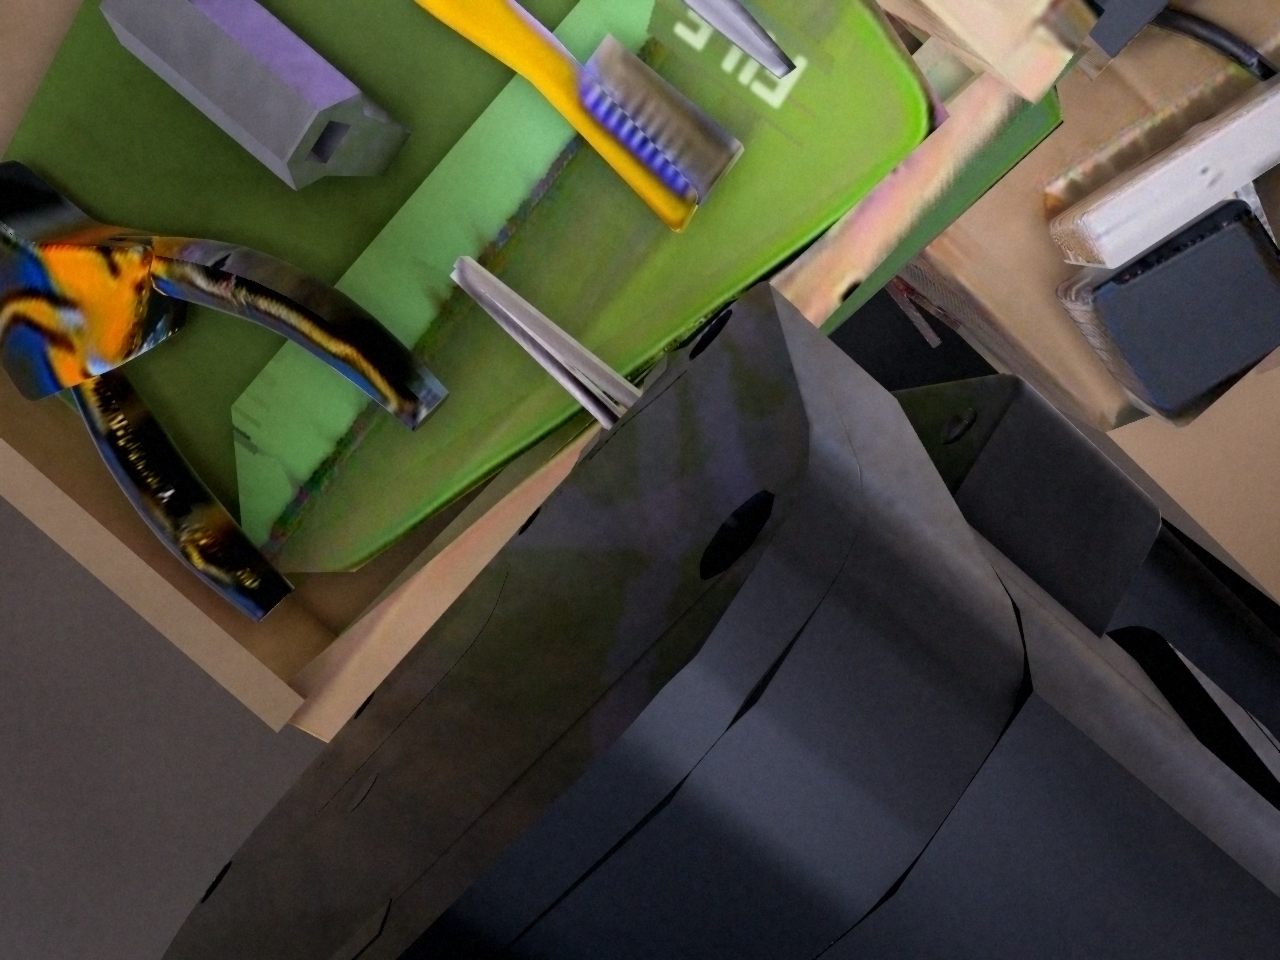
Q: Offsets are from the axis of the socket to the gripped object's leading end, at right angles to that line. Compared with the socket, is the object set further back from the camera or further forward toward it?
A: Further forward
